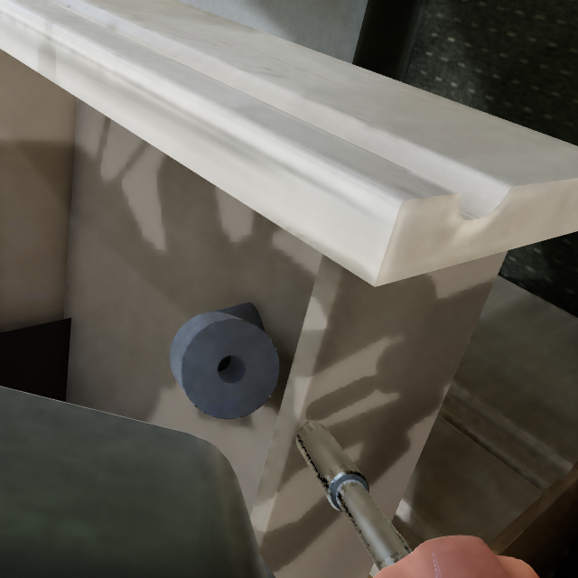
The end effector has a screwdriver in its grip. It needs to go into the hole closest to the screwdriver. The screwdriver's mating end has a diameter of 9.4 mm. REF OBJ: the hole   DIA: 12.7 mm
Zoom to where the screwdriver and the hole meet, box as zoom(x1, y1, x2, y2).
zoom(140, 270, 350, 480)
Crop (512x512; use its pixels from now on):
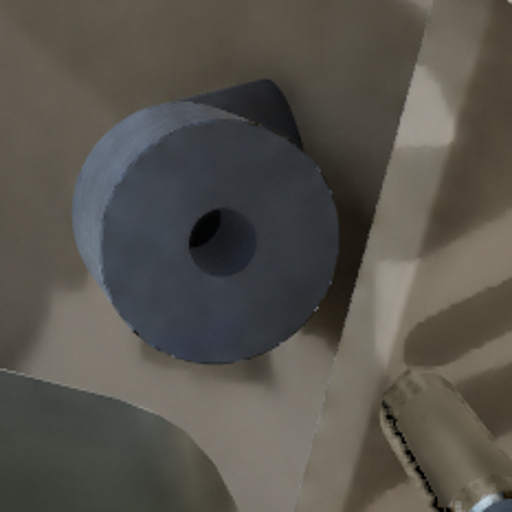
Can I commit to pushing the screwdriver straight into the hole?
Not yet. Tilt the screwdriver's rear end 6° to the right and 3° toward the top of the picture, pivoting on its leading end. Then push it straight in.
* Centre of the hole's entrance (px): (223, 242)
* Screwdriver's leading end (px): (398, 380)
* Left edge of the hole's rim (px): (188, 244)
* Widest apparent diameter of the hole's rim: 70 px
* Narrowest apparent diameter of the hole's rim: 66 px
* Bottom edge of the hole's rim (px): (223, 277)
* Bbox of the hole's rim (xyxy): [189, 208, 256, 277]
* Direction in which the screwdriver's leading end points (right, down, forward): [-0.19, -0.10, 0.98]
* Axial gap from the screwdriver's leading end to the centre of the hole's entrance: 100.3 mm
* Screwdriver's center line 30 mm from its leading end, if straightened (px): (495, 455)
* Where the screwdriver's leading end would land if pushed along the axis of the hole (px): (221, 242)
